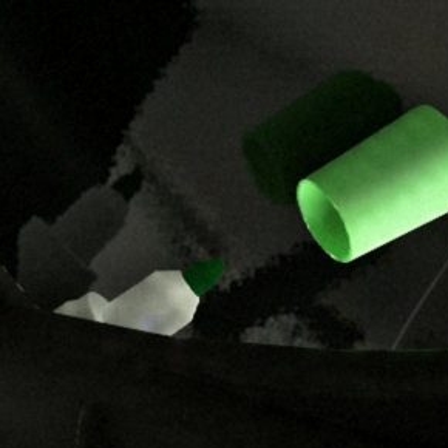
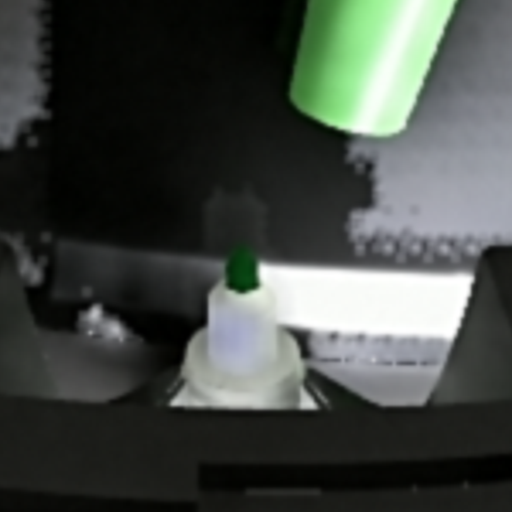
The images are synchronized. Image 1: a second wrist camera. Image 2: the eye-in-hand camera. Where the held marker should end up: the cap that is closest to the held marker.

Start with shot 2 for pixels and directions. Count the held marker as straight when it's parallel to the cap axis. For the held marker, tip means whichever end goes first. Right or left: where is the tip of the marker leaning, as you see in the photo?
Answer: left

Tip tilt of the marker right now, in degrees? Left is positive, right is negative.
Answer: +13°

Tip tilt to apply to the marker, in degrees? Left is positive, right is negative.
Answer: -13°

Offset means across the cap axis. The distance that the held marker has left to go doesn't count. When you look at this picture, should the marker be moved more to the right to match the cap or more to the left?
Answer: right

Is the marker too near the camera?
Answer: Yes

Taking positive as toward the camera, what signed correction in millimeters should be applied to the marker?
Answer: -7.5 mm

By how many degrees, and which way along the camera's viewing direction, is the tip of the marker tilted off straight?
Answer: 10° toward the camera
